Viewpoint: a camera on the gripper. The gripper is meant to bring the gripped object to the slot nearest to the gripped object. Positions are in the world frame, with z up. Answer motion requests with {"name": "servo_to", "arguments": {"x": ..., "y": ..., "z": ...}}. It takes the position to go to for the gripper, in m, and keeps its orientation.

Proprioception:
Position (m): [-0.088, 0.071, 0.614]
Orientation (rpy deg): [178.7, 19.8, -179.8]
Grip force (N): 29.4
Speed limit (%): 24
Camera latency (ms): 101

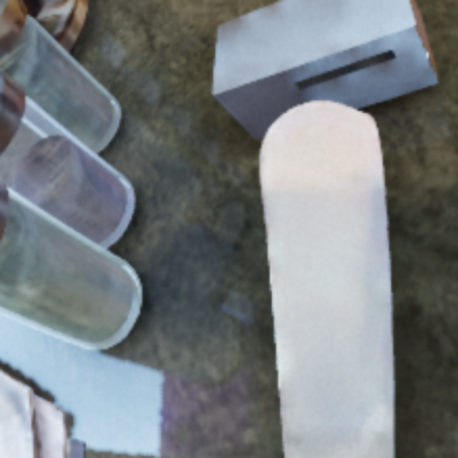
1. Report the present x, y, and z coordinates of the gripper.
[-0.088, 0.071, 0.614]
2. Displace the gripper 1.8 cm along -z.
{"name": "servo_to", "arguments": {"x": -0.088, "y": 0.071, "z": 0.596}}
